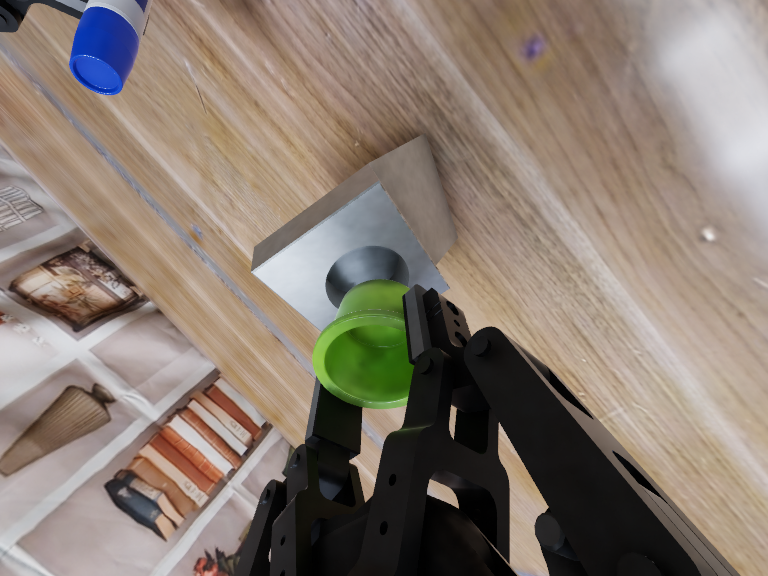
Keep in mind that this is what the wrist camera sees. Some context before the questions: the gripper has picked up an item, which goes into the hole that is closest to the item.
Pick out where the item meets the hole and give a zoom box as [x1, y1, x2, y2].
[270, 190, 480, 400]
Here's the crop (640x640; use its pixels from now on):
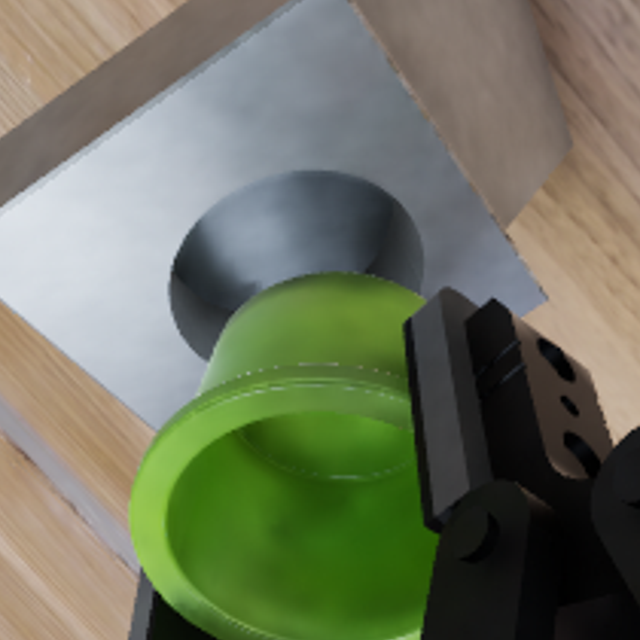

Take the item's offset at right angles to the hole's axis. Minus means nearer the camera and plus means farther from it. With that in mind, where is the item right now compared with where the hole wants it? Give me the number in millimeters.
+5.1 mm

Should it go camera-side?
Yes.

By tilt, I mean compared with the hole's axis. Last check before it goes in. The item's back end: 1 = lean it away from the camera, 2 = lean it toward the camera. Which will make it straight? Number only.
1

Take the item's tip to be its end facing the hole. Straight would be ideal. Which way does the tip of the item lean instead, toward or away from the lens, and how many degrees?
Away from the lens, 8°

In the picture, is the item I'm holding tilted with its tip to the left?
No

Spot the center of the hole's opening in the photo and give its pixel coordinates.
(299, 284)

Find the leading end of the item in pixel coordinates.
(340, 378)

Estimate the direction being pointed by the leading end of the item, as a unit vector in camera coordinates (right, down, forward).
[0.05, -0.54, 0.84]

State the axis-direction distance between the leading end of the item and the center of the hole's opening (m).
0.0200

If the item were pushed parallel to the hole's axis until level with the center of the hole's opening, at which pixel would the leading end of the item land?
(314, 304)

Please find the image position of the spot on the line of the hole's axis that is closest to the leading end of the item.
(324, 358)
